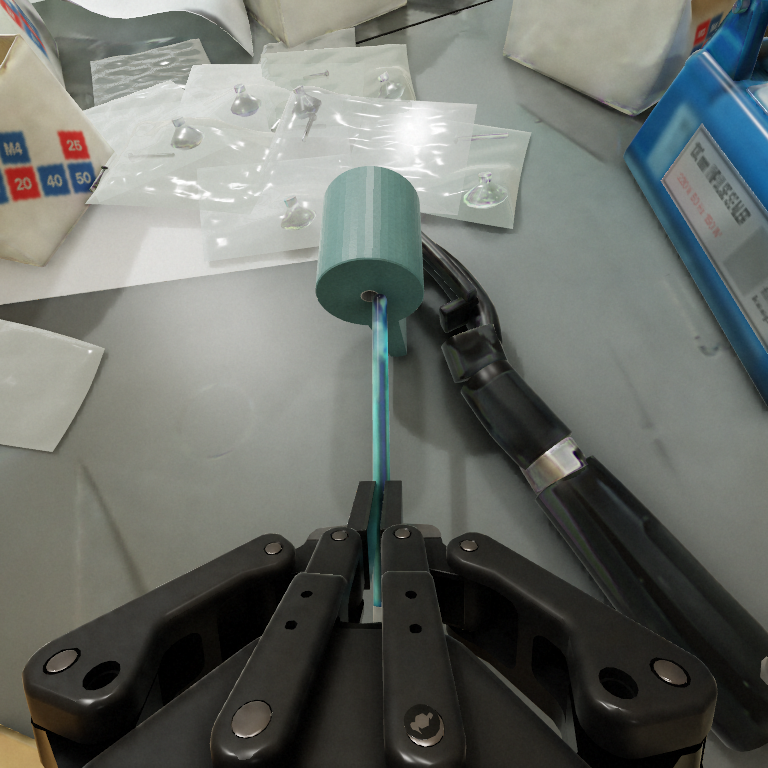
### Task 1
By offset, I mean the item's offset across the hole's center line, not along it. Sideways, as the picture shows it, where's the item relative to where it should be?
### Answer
Too far right
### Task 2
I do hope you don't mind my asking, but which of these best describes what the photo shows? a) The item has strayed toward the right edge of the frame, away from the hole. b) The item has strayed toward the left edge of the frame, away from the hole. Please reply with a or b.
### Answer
a
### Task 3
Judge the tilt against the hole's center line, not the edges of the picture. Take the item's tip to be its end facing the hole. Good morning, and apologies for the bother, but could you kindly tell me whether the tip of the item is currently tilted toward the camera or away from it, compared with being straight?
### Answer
Toward
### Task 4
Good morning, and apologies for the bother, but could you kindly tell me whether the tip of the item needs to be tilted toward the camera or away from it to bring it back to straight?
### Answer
Away
